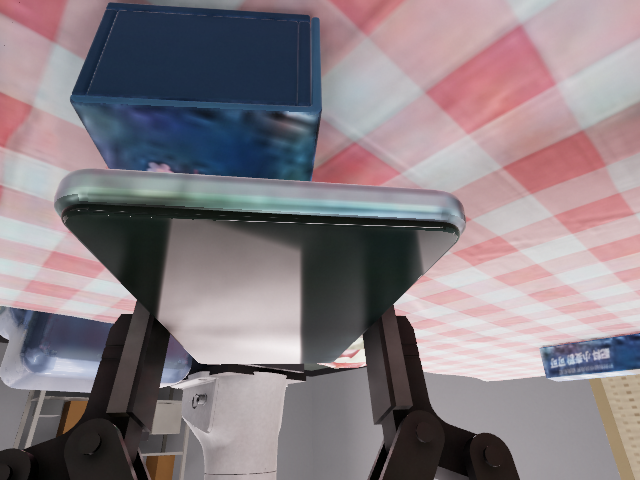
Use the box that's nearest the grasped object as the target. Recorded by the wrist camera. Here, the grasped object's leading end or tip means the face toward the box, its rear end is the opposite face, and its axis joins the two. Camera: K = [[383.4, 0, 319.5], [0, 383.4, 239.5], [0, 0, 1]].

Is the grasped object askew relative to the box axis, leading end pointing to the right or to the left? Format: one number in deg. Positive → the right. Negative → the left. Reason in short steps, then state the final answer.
Leading end at [269, 306]
10 mm back along its center line: [268, 334]
If it were straight, that would be at [268, 334]
The difference has a component of 0.2 px to the right
At about 2.91 px/mm, that's 0.2 / 2.91 = 0.1 mm
Its rear end leans asin(0.1 / 10) = 1° that way, so its leading end points to the left
Answer: -1
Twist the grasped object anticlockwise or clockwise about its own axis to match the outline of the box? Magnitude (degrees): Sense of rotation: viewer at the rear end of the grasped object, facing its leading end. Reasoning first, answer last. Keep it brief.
Across its leading end, its midline runs from [162, 304] to [369, 307]
Matched to the box, that would run from [163, 305] to [370, 307]
So it's rolled about 1° clockwise
Answer: 1° anticlockwise
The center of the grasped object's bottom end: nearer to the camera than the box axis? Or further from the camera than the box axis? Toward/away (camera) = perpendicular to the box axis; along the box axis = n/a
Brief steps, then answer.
Leading end at [269, 306], box at [229, 261]
Gap along the axis ≈ 20.6 mm
Pushed straight on, it lands at [271, 254]
Its miss has a component of 9.2 px nearer to the camera
Scale that way ≈ 1.07 px/mm
Offset = 9.2 / 1.07 = 8.6 mm
Answer: nearer
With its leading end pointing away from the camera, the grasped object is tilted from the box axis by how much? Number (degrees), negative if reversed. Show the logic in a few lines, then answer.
If it were straight, the grasped object would be seen about 73° from end-on
It's seen about 74° from end-on
Its rear end leans 74 - 73 = 1° further from the camera, so its leading end points nearer to the camera
Answer: -1
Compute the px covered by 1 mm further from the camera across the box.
1.0
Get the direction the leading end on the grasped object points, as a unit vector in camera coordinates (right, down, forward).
[-0.02, -0.90, 0.44]
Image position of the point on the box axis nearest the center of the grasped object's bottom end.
[224, 311]
